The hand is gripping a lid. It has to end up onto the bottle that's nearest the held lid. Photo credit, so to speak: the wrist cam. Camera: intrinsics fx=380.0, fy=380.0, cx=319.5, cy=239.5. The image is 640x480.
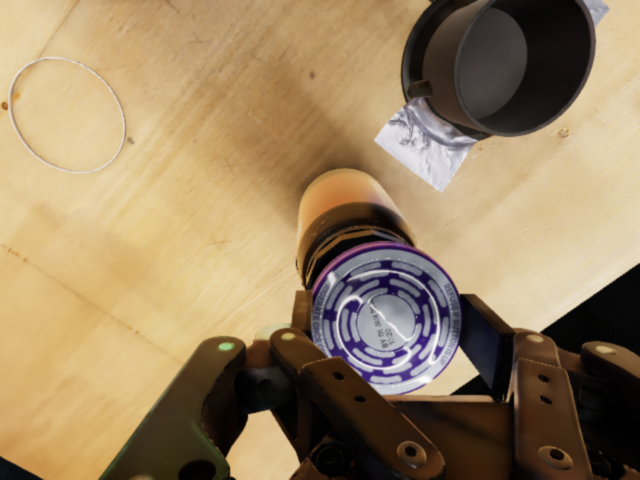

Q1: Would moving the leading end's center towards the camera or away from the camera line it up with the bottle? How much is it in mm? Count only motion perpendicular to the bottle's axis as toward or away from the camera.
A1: away, 0.4 mm
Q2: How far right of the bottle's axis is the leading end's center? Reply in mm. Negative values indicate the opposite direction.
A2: 3.5
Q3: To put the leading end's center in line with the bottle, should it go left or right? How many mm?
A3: left, 3.5 mm
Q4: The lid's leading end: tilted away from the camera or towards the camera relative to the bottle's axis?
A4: away
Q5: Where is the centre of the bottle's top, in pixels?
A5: (366, 289)
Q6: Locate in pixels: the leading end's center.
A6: (382, 316)
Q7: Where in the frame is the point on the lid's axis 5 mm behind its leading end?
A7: (384, 320)
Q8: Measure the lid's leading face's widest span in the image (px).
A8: 153 px
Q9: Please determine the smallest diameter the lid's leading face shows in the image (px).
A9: 146 px
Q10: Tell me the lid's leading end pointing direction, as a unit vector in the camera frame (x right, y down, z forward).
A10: [-0.02, -0.12, 0.99]
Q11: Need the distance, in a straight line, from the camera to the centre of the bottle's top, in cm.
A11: 19.4 cm
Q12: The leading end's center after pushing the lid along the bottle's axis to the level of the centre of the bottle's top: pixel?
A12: (372, 286)
